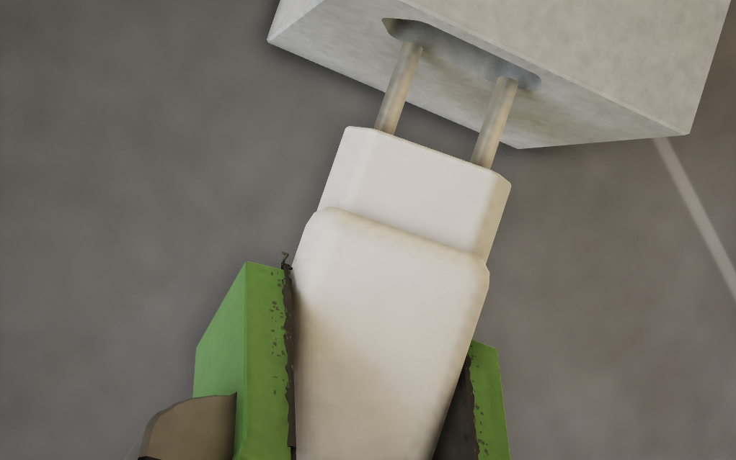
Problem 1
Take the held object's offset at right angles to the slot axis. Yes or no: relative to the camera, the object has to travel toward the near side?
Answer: Yes
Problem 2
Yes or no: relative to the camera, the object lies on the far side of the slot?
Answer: Yes
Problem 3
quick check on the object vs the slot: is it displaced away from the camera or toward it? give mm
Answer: away from the camera, 3.5 mm
